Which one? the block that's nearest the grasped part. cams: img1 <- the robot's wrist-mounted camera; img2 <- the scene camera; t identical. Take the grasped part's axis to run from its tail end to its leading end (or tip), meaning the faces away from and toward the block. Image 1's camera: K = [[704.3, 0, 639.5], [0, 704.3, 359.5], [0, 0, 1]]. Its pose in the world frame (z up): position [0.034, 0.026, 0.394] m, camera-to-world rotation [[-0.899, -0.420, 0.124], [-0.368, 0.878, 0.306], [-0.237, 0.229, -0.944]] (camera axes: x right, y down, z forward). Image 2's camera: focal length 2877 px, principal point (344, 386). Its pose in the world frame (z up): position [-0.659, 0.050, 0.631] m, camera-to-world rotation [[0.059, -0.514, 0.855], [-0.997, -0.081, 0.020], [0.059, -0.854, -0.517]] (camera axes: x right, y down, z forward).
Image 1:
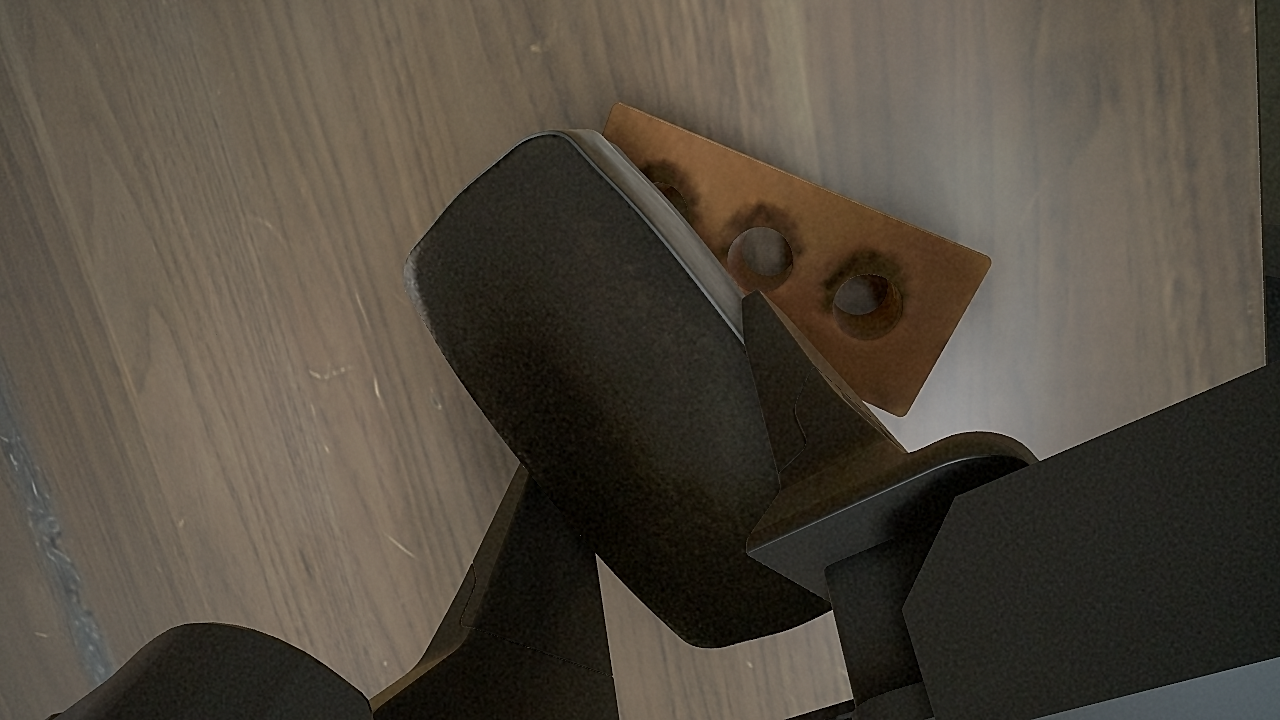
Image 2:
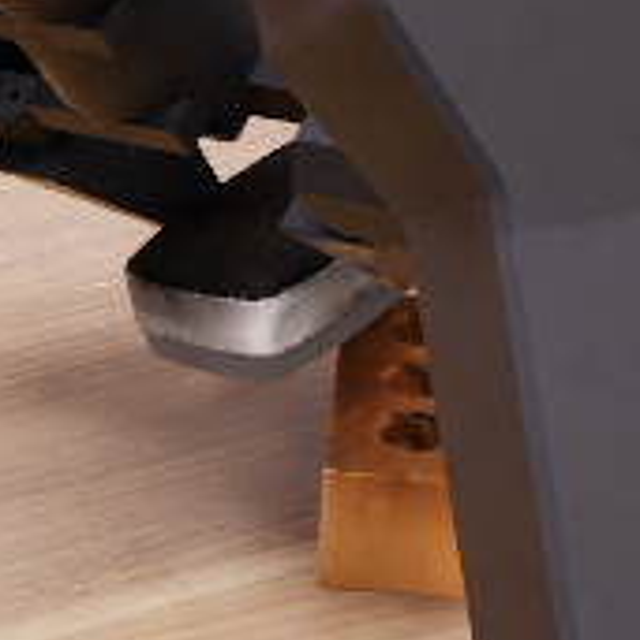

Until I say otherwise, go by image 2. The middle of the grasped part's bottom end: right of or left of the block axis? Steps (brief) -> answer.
Leading end at (315, 288), block at (413, 380)
Gap along the axis ≈ 23.0 mm
Pushed straight on, it lands at (311, 358)
Its miss has a component of 103.7 px left
Scale that way ≈ 3.52 px/mm
Offset = 103.7 / 3.52 = 29.5 mm
=> Left
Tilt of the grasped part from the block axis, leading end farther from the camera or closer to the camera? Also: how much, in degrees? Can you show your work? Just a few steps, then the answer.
Leading end at (315, 288)
10 mm back along its center line: (311, 257)
If it were straight, that would be at (317, 257)
The difference has a component of 0.6 px farther from the camera
At about 1.7 px/mm, that's 0.6 / 1.7 = 0.4 mm
Its tail end leans asin(0.4 / 10) = 2° that way, so its leading end points closer to the camera
=> Closer, 2°
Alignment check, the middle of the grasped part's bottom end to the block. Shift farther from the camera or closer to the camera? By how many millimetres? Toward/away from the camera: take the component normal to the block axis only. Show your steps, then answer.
Leading end at (315, 288), block at (413, 380)
Gap along the axis ≈ 23.0 mm
Pushed straight on, it lands at (311, 358)
Its miss has a component of 15.0 px farther from the camera
Scale that way ≈ 1.79 px/mm
Offset = 15.0 / 1.79 = 8.4 mm
=> Closer, 8.4 mm
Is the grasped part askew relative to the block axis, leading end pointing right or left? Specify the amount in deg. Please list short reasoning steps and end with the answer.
Leading end at (315, 288)
10 mm back along its center line: (311, 257)
If it were straight, that would be at (317, 257)
The difference has a component of 5.9 px left
At about 3.57 px/mm, that's 5.9 / 3.57 = 1.7 mm
Its tail end leans asin(1.7 / 10) = 10° that way, so its leading end points right
=> Right, 10°
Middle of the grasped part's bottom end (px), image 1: (669, 371)
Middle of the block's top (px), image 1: (759, 260)
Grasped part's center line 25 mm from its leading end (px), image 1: (634, 416)
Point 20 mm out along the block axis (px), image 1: (752, 269)
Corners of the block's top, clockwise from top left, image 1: (612, 97), (998, 258), (904, 422), (553, 262)
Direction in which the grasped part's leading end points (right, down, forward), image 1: [0.32, -0.36, 0.88]
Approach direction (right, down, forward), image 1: [0.24, -0.23, 0.94]
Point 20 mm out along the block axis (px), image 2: (418, 319)
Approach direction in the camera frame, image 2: [-0.06, 0.85, 0.52]
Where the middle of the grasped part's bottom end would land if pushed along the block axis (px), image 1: (686, 350)
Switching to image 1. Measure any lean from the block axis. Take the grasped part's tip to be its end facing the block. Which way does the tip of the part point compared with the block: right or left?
Right
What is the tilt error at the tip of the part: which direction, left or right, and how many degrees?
Right, 5°
